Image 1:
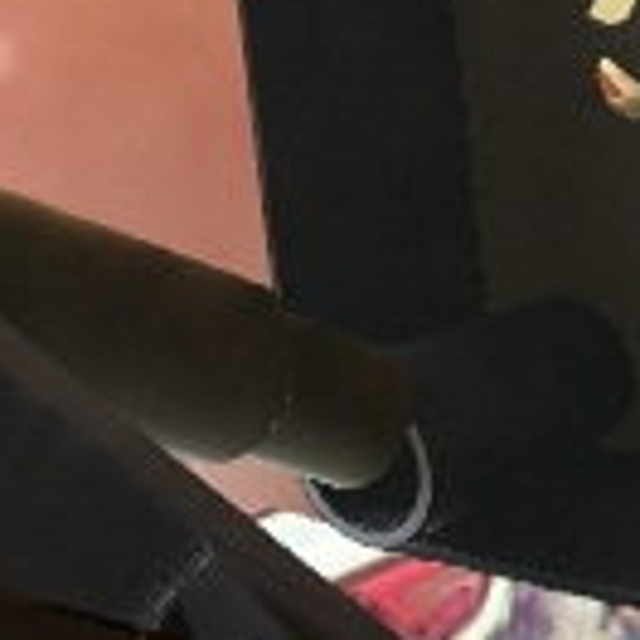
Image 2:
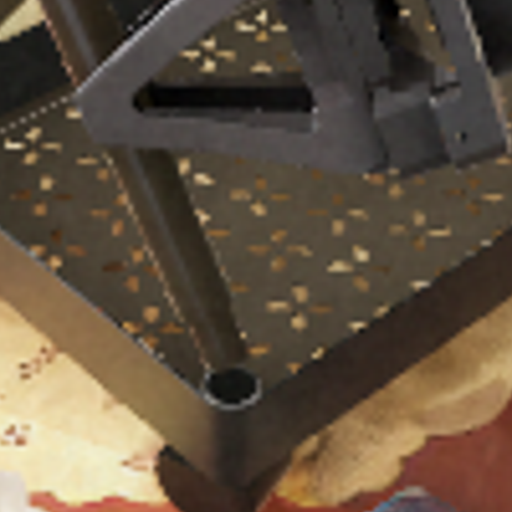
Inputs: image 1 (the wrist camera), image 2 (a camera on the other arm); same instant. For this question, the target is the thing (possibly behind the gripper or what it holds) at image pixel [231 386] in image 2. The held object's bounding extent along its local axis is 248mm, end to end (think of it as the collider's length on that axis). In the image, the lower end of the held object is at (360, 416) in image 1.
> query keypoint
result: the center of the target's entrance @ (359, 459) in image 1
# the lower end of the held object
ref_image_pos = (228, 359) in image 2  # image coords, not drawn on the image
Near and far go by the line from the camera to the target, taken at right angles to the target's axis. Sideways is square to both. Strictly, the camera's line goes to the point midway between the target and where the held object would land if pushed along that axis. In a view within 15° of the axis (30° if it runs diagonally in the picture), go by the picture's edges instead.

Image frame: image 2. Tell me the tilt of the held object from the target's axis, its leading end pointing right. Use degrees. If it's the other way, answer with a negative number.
22

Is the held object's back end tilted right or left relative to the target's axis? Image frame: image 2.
Left
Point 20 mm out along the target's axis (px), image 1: (214, 521)

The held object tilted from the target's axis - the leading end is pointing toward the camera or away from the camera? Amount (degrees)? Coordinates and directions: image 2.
19° toward

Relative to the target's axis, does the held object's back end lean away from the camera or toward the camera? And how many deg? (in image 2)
19° away
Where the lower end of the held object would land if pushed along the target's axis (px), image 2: (228, 368)

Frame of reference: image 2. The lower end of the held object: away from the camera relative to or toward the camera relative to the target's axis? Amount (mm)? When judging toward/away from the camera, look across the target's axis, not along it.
7.0 mm away

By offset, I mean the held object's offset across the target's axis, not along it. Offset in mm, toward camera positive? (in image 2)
-7.0 mm
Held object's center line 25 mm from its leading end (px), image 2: (196, 284)
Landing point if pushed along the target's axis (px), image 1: (385, 406)
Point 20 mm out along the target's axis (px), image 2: (232, 336)
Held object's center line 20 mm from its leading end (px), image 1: (207, 364)
